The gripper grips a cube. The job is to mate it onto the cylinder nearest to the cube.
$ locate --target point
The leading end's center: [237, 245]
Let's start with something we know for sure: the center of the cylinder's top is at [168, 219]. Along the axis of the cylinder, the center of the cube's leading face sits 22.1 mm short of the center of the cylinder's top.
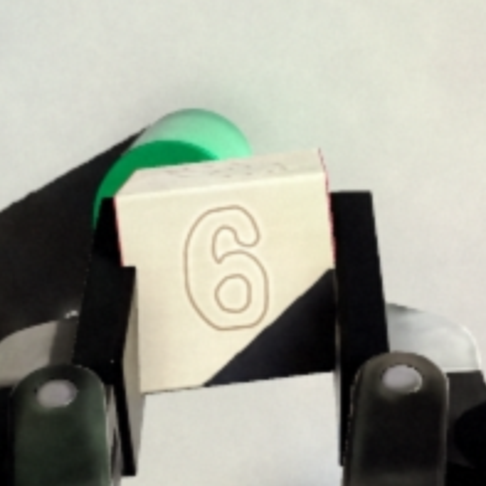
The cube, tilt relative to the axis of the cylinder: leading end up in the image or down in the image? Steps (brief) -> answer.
Leading end at [237, 245]
30 mm back along its center line: [231, 286]
If it were straight, that would be at [228, 292]
The difference has a component of 6.1 px up in the image
At about 6.81 px/mm, that's 6.1 / 6.81 = 0.9 mm
Its rear end leans asin(0.9 / 30) = 2° that way, so its leading end points down in the image
=> down

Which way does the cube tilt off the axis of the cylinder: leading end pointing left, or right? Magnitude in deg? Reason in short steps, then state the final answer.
Leading end at [237, 245]
30 mm back along its center line: [231, 286]
If it were straight, that would be at [228, 292]
The difference has a component of 2.7 px right
At about 7.02 px/mm, that's 2.7 / 7.02 = 0.4 mm
Its rear end leans asin(0.4 / 30) = 1° that way, so its leading end points left
=> 1 degree left

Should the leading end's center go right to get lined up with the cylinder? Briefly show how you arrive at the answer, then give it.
Leading end at [237, 245], cylinder at [168, 219]
Gap along the axis ≈ 22.1 mm
Pushed straight on, it lands at [242, 218]
Its miss has a component of 74.5 px right
Scale that way ≈ 5.47 px/mm
Offset = 74.5 / 5.47 = 13.6 mm
=> no
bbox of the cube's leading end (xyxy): [134, 147, 339, 342]
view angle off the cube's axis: 11 degrees
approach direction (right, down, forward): [-0.04, -0.14, 0.99]
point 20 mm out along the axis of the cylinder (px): [156, 243]
